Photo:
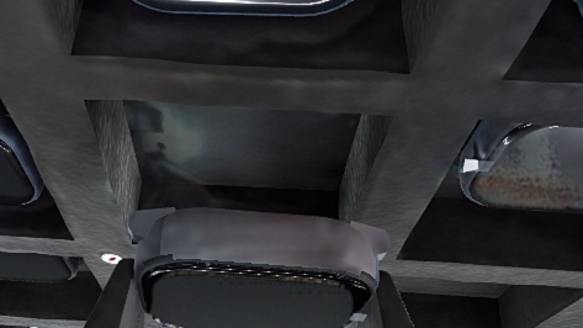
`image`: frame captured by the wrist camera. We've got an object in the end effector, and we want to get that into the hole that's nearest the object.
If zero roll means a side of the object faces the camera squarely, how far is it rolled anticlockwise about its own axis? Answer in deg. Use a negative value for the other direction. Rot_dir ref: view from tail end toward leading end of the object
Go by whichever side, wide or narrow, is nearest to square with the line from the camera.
-5
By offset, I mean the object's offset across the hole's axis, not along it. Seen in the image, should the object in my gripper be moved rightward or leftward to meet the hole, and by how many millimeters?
Leftward, 5 mm
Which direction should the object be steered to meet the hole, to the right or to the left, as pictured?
It should be steered to the left.
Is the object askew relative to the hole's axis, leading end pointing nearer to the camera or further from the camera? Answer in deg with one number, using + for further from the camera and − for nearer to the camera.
0
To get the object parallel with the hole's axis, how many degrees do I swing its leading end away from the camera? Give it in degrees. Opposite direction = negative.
0
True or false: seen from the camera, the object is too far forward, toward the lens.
True
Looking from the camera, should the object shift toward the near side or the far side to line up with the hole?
Far side
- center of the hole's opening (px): (235, 192)
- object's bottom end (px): (254, 244)
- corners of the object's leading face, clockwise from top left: (156, 196), (368, 213), (329, 281), (163, 269)
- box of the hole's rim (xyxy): [80, 95, 395, 257]
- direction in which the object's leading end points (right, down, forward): [0.05, -0.90, 0.44]
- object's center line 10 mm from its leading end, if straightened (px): (251, 289)
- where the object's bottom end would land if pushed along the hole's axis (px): (258, 176)
